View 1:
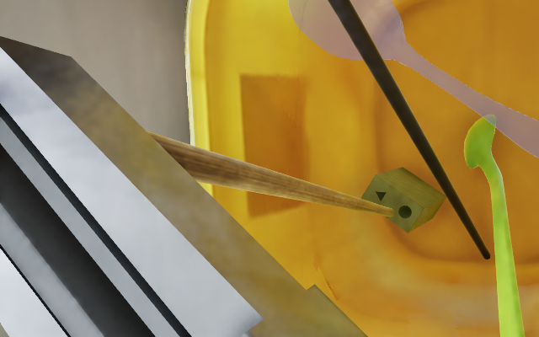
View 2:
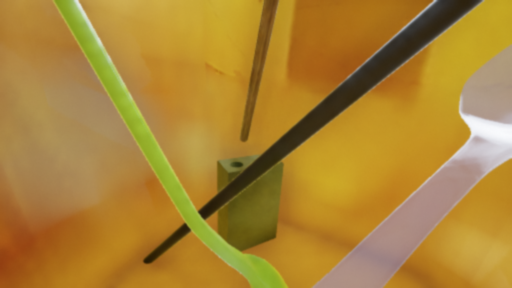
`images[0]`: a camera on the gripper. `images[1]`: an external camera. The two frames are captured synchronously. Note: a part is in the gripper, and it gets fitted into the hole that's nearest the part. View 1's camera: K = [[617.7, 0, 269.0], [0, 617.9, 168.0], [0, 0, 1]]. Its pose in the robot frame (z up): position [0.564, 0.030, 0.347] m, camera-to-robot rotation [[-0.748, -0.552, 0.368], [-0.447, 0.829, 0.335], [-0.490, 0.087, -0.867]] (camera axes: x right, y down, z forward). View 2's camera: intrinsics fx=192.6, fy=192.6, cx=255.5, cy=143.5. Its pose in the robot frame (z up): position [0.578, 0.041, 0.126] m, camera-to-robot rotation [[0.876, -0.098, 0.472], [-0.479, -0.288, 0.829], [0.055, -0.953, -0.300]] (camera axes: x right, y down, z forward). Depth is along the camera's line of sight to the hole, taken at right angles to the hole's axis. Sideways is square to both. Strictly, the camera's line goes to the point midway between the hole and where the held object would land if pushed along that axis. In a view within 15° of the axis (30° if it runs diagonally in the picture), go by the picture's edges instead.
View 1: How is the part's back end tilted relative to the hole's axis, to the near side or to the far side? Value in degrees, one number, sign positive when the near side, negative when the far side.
9
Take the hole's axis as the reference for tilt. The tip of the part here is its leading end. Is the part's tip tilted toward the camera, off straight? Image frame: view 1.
No.
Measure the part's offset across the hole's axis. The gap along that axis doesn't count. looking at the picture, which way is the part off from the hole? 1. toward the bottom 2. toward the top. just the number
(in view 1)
2
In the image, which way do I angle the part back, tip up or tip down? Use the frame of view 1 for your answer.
Tip up
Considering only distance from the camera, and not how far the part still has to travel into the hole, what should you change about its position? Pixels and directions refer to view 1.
Move it closer to the camera
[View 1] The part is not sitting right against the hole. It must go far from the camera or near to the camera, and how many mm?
Near to the camera, by 2.3 mm.
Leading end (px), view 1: [391, 212]
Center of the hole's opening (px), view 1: [405, 212]
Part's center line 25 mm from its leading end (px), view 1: [374, 208]
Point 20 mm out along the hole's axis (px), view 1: [389, 219]
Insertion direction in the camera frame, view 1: [0.49, -0.09, 0.87]
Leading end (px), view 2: [243, 141]
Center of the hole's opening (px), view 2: [236, 164]
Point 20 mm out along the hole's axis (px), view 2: [237, 115]
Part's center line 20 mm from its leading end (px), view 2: [253, 92]
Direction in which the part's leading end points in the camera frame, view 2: [-0.21, 0.87, 0.45]
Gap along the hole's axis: 9.4 mm
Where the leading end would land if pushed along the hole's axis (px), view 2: [242, 162]
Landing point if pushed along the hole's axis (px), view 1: [398, 209]
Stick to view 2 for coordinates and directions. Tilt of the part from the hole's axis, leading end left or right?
Left
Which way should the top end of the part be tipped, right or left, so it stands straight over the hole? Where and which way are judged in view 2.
It should be tipped left.
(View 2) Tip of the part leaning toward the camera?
No
